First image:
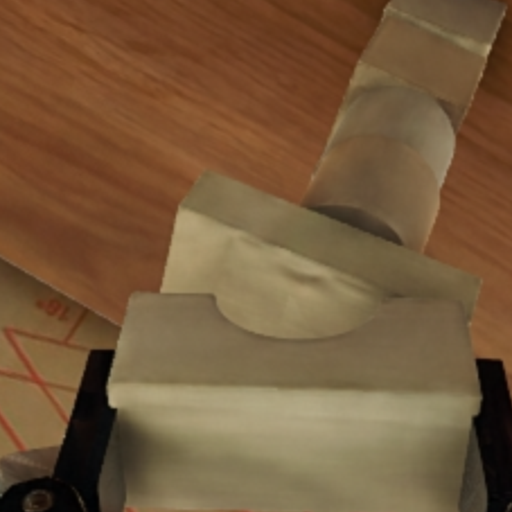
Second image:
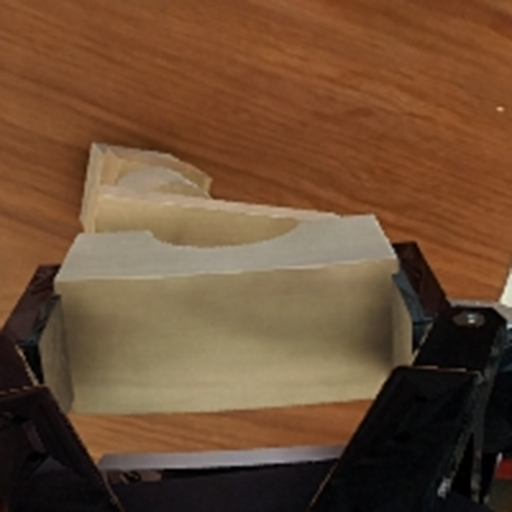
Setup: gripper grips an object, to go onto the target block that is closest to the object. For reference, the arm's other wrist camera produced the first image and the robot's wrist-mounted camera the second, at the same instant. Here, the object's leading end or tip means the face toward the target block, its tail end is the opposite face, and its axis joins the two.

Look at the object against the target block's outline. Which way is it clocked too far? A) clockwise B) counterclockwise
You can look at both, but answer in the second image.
B

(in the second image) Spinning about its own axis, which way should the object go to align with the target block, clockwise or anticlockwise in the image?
It should go clockwise.

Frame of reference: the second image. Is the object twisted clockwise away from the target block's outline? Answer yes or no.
No

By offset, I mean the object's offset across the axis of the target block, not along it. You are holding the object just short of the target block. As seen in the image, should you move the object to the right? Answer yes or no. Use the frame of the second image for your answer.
Yes

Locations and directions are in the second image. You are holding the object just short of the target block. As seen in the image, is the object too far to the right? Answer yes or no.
No

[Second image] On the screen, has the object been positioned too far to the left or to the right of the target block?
It has been positioned too far to the left.

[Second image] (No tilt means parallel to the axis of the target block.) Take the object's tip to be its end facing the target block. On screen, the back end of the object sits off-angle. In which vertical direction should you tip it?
Up

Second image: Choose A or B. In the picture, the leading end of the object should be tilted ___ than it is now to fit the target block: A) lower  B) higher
A

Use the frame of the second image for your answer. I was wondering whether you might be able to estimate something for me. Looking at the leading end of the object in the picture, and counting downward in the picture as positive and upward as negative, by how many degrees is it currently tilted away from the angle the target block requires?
-5°

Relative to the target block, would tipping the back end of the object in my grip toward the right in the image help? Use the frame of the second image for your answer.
Yes

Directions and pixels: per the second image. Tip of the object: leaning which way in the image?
Right
